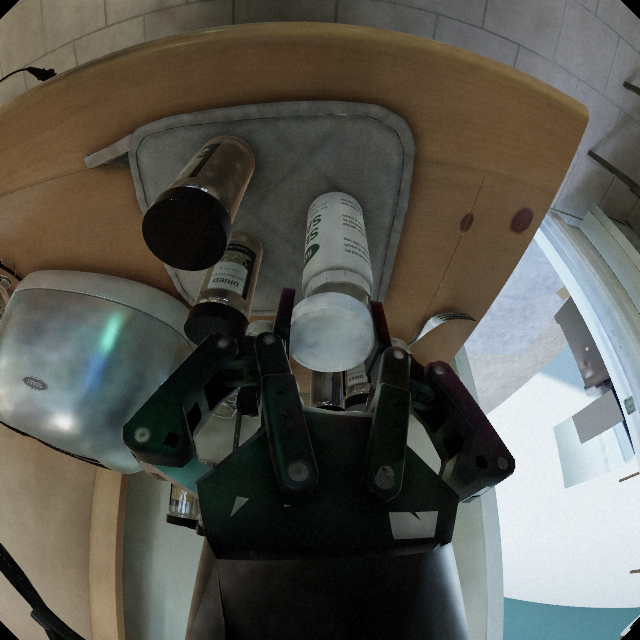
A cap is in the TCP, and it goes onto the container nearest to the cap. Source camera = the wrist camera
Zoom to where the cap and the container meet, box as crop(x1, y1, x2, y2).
crop(240, 230, 390, 380)
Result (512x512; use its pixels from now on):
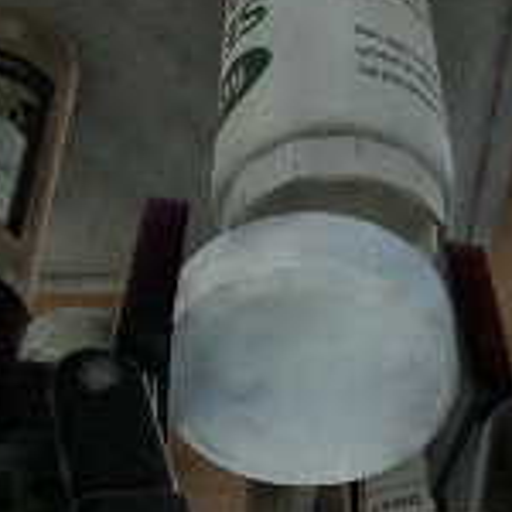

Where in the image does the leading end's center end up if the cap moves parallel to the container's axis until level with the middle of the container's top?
(306, 234)

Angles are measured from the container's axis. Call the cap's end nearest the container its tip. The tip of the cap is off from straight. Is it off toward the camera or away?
away

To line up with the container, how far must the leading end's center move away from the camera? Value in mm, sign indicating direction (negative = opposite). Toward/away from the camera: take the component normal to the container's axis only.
+5

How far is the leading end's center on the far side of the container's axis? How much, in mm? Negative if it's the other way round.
-5

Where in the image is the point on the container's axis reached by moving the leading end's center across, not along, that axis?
(339, 347)

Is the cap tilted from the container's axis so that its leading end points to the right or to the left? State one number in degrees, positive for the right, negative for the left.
0

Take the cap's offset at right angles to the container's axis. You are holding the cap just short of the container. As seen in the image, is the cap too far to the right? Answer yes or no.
No

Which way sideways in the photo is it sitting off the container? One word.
left

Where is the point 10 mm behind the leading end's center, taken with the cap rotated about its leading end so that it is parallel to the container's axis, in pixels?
(309, 388)

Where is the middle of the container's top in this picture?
(334, 252)

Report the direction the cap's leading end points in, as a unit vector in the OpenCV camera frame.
[0.02, -0.64, 0.77]

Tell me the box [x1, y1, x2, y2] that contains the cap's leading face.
[164, 211, 452, 429]

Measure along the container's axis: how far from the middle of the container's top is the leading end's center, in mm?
18 mm

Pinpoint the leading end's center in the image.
(308, 330)
